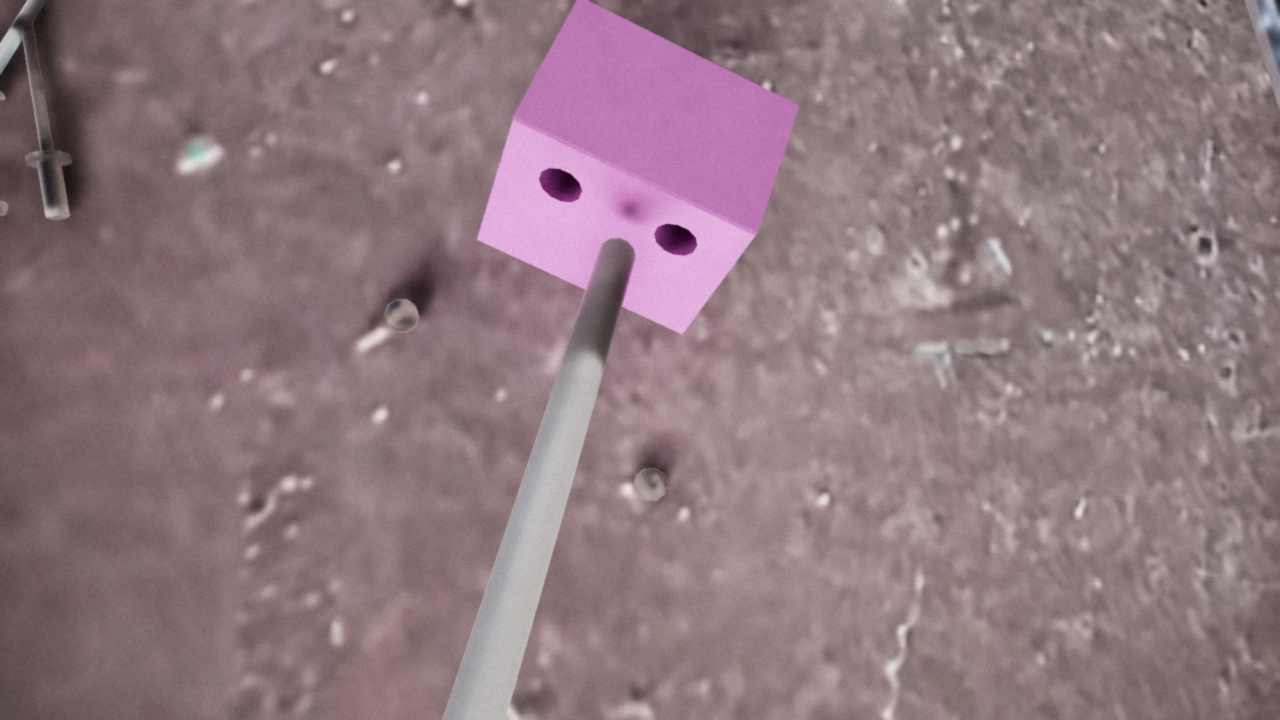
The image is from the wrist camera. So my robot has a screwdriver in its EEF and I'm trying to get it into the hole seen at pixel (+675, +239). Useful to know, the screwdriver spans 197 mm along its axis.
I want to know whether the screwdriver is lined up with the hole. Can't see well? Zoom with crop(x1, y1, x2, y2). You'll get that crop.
crop(450, 80, 760, 390)
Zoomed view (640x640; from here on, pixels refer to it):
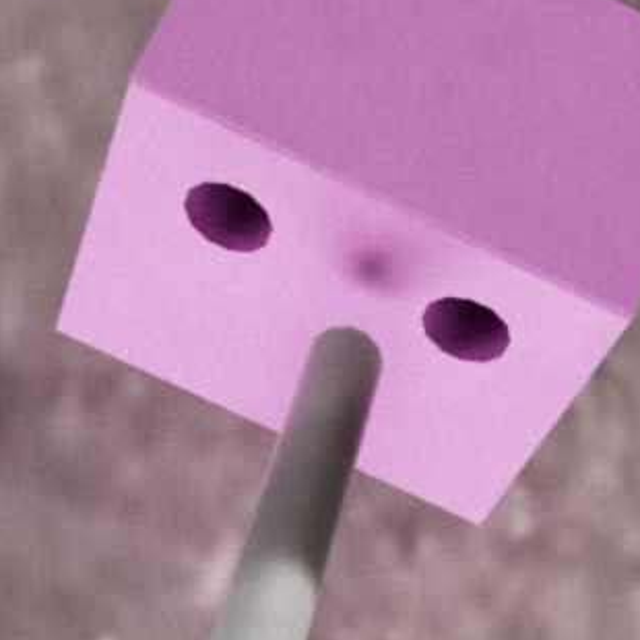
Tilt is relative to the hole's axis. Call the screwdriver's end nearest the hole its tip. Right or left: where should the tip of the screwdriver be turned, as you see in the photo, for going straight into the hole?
right
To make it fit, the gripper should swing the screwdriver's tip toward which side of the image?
Right
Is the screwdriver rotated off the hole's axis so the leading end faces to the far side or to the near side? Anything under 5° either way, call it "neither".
far side
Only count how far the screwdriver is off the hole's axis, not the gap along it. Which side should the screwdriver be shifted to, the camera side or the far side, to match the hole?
The far side, 1.6 mm.
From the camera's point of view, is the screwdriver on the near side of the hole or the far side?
The near side.
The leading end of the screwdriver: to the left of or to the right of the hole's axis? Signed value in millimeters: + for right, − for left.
-7.1
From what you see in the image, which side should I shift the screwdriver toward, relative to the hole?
The right
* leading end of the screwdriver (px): (349, 345)
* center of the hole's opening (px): (465, 330)
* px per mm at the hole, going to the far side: 8.8
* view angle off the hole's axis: 52°
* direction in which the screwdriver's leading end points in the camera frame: [0.18, -0.72, 0.67]
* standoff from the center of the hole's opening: 6.3 mm
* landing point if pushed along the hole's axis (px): (377, 278)
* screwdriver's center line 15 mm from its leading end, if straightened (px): (277, 516)
